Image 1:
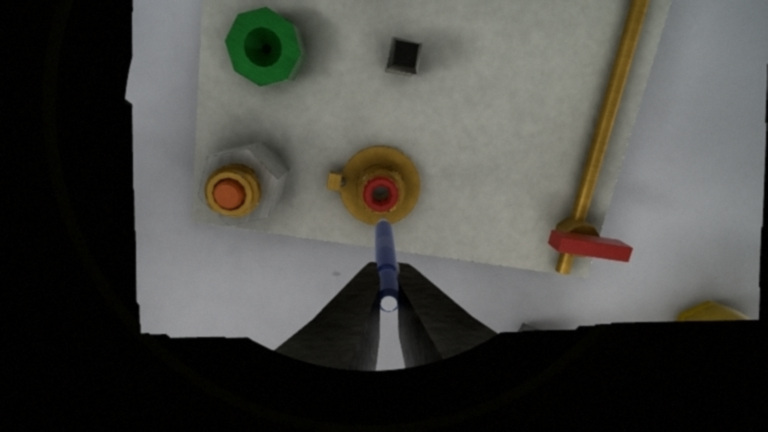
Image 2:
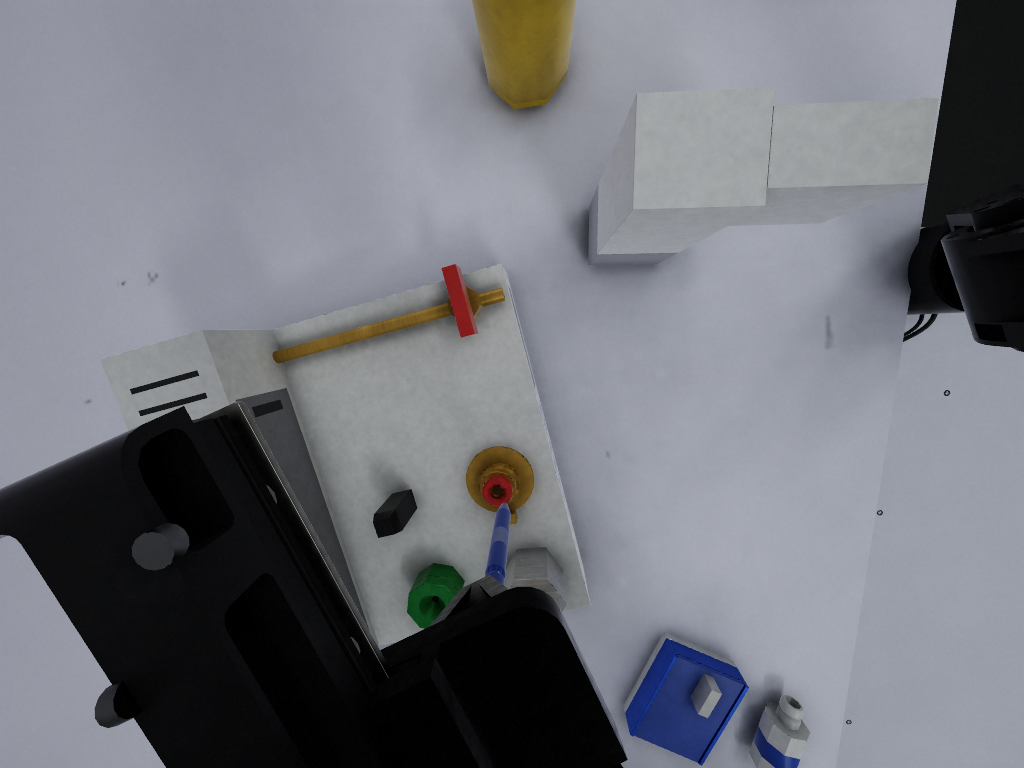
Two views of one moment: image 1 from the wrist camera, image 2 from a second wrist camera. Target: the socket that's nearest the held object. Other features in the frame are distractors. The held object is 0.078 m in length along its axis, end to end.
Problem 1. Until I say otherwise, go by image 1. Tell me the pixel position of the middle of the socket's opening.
x=380, y=195
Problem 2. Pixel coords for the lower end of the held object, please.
x=383, y=221
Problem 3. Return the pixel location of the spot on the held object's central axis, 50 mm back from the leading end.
x=386, y=265
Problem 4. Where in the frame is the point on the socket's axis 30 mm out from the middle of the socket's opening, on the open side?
x=382, y=210
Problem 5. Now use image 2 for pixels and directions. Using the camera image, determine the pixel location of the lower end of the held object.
x=504, y=505
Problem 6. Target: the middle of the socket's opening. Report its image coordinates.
x=496, y=492
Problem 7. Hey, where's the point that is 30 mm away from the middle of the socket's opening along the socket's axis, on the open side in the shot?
x=490, y=517
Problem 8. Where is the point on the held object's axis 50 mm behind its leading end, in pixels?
x=496, y=561
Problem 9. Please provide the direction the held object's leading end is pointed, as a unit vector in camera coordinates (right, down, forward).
[0.04, -0.14, 0.99]
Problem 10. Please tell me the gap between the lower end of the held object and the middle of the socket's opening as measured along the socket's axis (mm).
22.8 mm
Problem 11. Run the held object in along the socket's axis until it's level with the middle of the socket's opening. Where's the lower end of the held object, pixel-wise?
x=507, y=487
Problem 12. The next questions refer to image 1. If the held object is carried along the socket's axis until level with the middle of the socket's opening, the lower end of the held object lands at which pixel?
x=381, y=209
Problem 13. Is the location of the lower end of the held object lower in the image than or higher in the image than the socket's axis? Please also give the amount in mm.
lower, 7.2 mm
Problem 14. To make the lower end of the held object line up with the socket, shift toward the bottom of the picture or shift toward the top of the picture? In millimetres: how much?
up, 7.2 mm
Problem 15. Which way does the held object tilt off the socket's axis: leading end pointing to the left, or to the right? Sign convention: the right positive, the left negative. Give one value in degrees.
0
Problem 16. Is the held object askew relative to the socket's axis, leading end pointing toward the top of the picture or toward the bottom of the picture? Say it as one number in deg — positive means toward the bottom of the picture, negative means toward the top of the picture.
-1
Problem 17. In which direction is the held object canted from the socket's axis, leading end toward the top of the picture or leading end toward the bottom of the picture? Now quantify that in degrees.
up, 1 deg
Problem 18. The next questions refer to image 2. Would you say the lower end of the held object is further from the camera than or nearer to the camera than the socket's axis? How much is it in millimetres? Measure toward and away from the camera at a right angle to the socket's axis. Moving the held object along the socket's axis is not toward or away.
nearer, 4.6 mm
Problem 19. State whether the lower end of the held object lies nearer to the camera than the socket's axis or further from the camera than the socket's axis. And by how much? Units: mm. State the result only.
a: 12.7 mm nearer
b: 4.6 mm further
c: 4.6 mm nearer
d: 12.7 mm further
c
